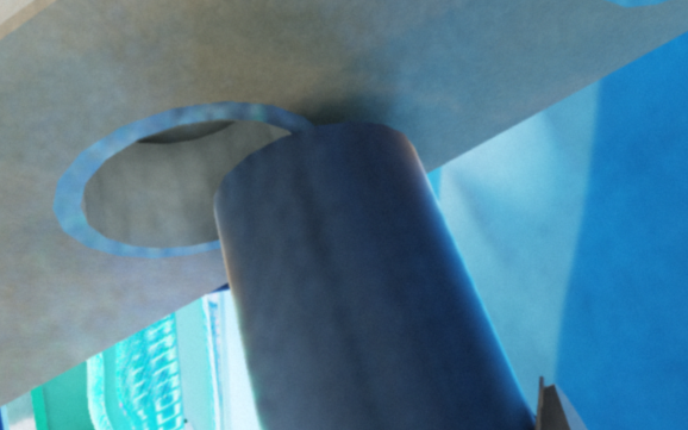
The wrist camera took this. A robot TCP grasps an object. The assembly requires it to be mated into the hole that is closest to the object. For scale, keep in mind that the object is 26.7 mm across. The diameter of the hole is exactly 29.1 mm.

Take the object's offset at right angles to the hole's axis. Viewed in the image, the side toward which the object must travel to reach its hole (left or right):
Left
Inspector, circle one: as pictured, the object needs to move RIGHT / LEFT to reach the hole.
Left
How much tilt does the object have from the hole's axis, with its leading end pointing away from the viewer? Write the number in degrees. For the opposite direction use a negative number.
0
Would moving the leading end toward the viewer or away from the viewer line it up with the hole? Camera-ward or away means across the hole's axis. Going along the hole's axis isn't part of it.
away
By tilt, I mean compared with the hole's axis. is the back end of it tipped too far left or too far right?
left
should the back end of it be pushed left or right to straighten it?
right
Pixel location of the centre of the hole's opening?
(204, 191)
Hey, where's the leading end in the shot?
(318, 187)
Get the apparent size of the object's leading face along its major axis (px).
208
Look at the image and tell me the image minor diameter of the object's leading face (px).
102
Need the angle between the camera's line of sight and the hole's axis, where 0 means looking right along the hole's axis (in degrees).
58
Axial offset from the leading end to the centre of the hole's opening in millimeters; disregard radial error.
6 mm
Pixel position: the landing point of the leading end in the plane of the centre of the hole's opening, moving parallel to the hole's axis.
(305, 154)
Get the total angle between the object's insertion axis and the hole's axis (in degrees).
3
